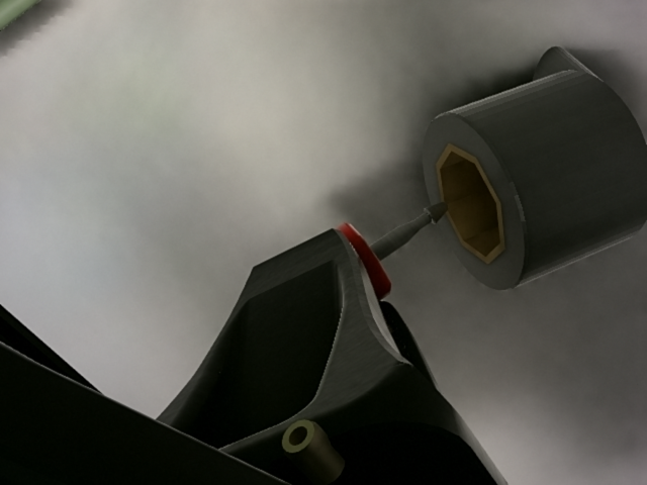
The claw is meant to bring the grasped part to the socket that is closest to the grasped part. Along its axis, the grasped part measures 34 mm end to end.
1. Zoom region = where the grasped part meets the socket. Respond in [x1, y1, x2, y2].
[320, 80, 550, 310]
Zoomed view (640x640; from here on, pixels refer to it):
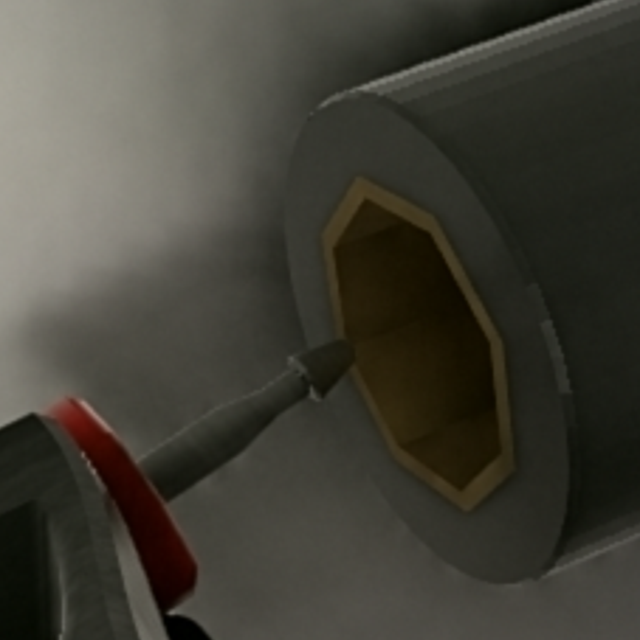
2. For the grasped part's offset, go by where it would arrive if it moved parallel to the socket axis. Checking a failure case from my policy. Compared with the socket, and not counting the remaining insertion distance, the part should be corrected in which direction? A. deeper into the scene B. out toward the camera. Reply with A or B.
B
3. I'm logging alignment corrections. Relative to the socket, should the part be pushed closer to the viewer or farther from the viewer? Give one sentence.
It should be pushed closer to the viewer.
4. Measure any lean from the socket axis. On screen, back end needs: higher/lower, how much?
Higher, 13°
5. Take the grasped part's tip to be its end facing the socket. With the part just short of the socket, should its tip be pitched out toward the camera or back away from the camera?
Back away from the camera
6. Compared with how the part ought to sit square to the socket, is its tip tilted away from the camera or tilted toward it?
Toward it
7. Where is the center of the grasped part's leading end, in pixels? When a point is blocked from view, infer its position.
[351, 347]
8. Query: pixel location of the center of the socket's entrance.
[413, 346]
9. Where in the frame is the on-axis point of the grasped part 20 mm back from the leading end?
[135, 493]
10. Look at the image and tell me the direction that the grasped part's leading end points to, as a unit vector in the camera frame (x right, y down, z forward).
[0.83, -0.56, 0.07]
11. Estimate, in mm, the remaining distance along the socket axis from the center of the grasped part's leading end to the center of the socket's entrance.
0.6 mm
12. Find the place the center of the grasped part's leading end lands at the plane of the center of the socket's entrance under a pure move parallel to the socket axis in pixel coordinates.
[358, 345]
